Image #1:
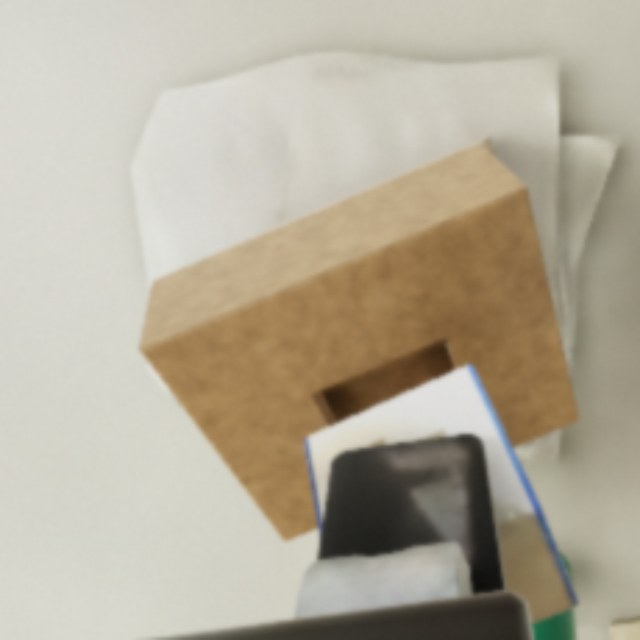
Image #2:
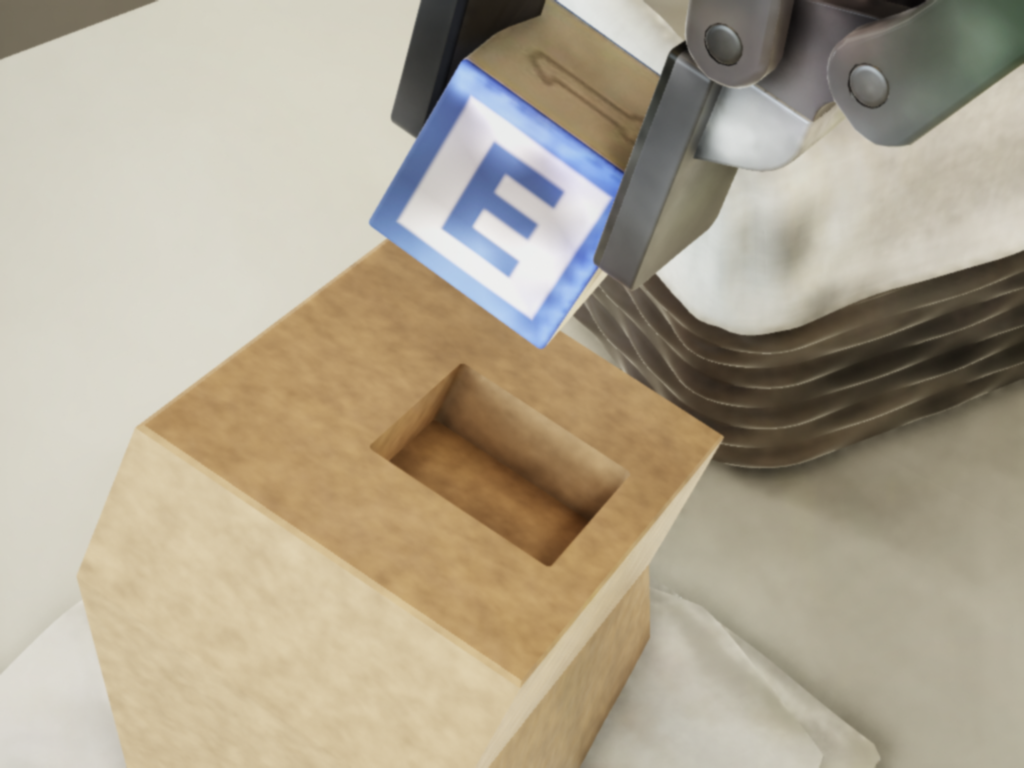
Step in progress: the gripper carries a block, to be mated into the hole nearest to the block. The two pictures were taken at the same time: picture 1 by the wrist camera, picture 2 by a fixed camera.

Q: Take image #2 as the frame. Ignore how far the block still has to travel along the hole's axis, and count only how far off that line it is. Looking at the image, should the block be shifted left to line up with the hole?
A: No
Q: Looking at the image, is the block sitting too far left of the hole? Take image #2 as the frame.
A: Yes
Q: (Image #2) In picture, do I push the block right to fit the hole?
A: Yes
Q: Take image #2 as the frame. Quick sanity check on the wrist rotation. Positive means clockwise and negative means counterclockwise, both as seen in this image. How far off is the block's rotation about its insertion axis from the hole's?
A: -3°
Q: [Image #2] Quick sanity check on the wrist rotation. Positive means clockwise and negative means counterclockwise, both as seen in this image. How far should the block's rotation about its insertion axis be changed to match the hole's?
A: 3°
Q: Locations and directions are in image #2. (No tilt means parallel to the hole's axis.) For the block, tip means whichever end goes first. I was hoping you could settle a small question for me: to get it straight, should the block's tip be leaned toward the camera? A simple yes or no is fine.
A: Yes
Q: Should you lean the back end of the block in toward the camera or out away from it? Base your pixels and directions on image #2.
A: away
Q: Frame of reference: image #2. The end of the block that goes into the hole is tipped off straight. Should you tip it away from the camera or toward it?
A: toward
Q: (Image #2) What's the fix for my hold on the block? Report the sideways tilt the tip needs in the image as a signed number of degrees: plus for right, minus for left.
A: 5°
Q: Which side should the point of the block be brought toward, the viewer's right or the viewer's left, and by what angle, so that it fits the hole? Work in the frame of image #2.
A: The viewer's right, 5°
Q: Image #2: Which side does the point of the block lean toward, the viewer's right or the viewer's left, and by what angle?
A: The viewer's left, 5°
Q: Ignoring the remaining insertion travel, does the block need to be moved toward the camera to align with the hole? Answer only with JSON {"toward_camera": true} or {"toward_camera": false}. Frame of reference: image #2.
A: {"toward_camera": true}
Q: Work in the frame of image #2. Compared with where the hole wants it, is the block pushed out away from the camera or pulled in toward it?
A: Pushed out
